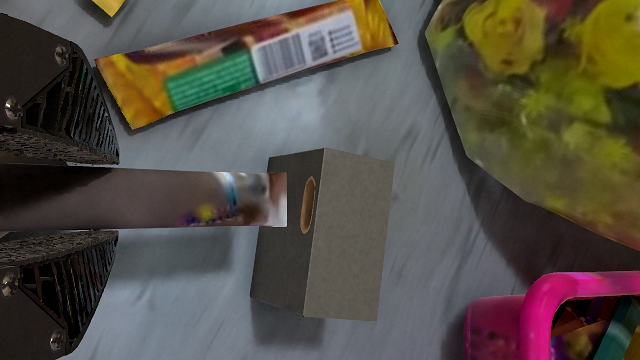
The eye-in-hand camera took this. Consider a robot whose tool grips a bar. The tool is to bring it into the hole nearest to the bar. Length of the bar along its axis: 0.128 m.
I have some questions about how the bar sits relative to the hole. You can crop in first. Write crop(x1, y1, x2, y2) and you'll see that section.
crop(70, 20, 370, 320)
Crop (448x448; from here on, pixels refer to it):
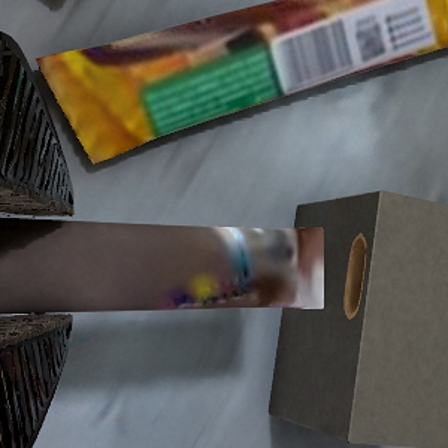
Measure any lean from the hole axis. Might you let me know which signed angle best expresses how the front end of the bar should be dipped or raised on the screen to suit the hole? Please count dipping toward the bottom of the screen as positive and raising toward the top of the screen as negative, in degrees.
+7°
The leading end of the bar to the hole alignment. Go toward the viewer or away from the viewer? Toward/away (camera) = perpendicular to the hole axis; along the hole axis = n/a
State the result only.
away
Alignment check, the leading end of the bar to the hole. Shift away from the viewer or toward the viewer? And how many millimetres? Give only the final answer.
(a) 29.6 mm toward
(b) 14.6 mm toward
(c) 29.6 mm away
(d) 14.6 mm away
d
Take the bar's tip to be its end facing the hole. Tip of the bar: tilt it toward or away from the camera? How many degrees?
Toward, 10°
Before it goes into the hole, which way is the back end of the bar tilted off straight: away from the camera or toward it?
The back end is tilted 10° toward the camera.
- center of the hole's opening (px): (355,275)
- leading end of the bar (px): (323,267)
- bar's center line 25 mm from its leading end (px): (243,267)
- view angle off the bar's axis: 55°
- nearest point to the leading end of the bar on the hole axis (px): (301,267)
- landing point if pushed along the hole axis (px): (379,277)
